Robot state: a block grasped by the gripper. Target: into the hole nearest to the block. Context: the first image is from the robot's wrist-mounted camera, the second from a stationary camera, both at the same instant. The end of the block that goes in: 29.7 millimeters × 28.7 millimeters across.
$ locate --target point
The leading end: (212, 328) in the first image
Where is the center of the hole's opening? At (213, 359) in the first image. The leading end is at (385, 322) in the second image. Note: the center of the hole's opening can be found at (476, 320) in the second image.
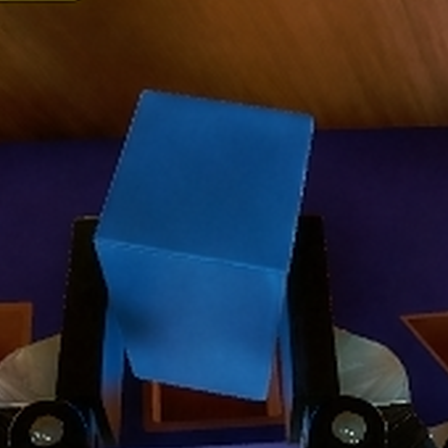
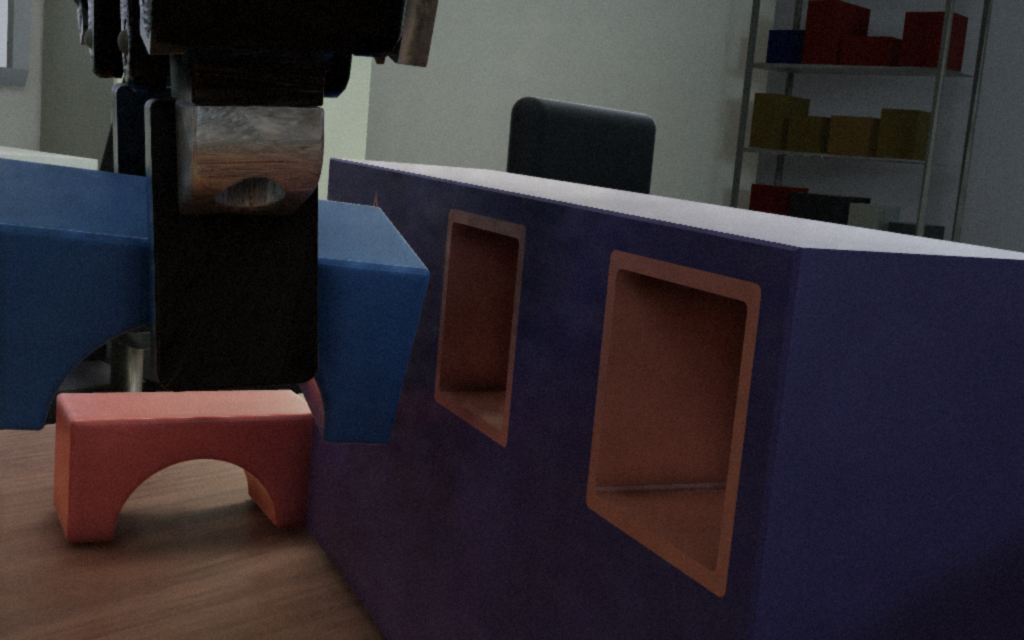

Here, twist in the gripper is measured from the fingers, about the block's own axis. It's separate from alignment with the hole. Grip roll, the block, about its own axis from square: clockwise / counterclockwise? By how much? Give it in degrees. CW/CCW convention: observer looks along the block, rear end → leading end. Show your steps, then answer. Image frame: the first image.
Across its leading end, its midline runs from (149, 316) to (277, 339)
Square in the fingers, that would run from (147, 328) to (278, 326)
So it's rolled about 12° clockwise
Answer: 12° clockwise
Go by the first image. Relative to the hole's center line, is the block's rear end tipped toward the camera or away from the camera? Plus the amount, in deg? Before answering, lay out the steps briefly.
If it were straight, the block would be seen about 27° from end-on
It's seen about 23° from end-on
Its rear end leans 27 - 23 = 4° toward the camera, so its leading end points away from the camera
Answer: 4° toward
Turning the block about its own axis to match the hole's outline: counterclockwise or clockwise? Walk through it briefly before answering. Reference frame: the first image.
Across its leading end, its midline runs from (149, 316) to (277, 339)
Matched to the hole, that would run from (147, 331) to (278, 324)
So it's rolled about 15° clockwise
Answer: Counterclockwise
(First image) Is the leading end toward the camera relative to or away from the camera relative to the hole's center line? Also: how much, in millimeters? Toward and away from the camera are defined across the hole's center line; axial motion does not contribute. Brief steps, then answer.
The first image: leading end at (212, 328), hole at (213, 359)
The second image: leading end at (385, 322), hole at (476, 320)
Let g be the gap along the axis, d the offset away from the first image's camera, and s the offset to the right in the first image
s ≈ -0.1 mm
In the first image it looks 6.9 mm out along the axis: 0.41 g + 0.91 d = 6.9
In the second image it looks 14.4 mm out along the axis: 0.93 g + 0.08 d + 0.36 s = 14.4
Solving: g = 15.5 mm, d = 0.6 mm
Answer: 0.6 mm away
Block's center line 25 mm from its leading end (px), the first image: (211, 277)
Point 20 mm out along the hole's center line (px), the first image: (213, 321)
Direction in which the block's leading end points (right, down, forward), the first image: [-0.01, 0.55, 0.84]
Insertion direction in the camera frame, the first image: [-0.02, 0.60, 0.80]
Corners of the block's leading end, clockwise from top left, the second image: (381, 204), (433, 271), (389, 448), (345, 364)
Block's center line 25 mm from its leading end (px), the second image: (228, 308)
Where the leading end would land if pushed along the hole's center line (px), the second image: (475, 324)
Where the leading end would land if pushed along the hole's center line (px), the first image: (213, 357)
